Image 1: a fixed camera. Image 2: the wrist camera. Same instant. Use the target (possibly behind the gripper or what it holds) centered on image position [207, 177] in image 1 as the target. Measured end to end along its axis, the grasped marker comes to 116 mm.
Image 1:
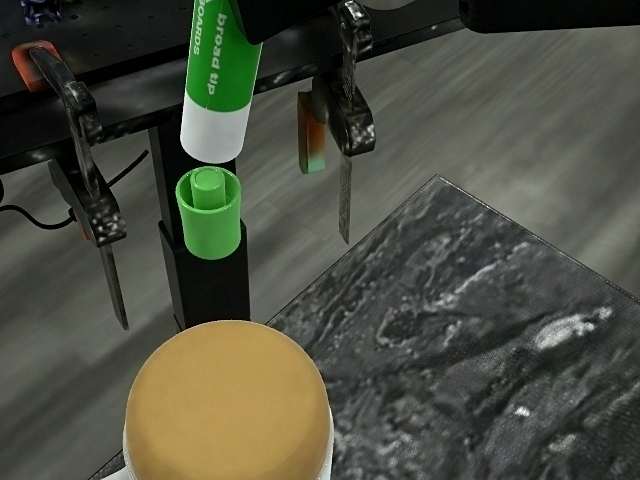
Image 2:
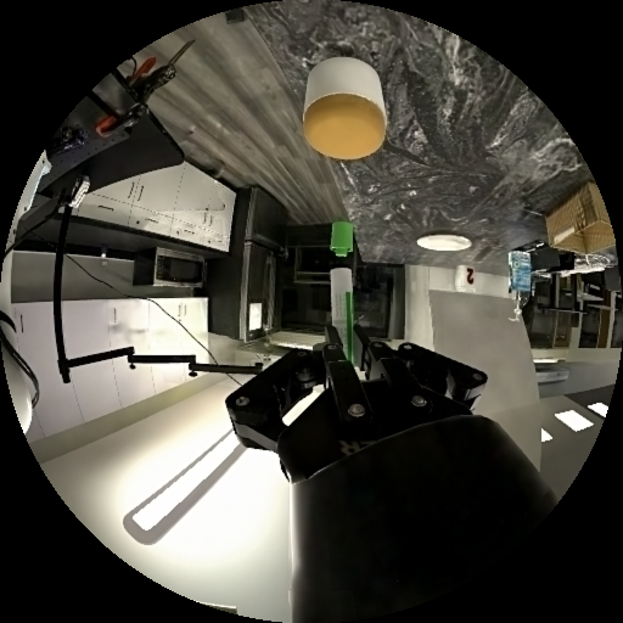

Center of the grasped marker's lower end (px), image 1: [211, 142]
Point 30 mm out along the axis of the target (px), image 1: [200, 95]
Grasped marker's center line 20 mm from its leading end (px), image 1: [219, 86]
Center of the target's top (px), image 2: [341, 255]
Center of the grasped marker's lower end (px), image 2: [340, 270]
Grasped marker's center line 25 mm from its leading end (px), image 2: [342, 300]
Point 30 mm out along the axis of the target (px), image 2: [339, 291]
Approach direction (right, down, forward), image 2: [0.06, -1.00, -0.07]
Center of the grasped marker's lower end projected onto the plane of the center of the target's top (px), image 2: [341, 255]
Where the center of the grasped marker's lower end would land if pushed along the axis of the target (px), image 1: [213, 174]
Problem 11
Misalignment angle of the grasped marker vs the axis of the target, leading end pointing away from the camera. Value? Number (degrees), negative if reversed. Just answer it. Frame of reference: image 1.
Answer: +1
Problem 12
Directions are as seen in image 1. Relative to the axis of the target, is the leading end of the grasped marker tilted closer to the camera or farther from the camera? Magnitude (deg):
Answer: 1° farther
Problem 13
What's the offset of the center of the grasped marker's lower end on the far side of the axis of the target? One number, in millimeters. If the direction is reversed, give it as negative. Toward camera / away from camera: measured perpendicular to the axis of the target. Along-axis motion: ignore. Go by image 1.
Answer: +1
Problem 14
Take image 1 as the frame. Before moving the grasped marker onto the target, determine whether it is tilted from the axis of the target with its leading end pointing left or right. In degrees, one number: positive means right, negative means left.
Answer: -9
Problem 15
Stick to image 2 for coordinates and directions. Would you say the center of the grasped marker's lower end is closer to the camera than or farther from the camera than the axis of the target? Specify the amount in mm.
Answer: 2 mm closer
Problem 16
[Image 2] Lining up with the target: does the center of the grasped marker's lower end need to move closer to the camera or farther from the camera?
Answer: Farther
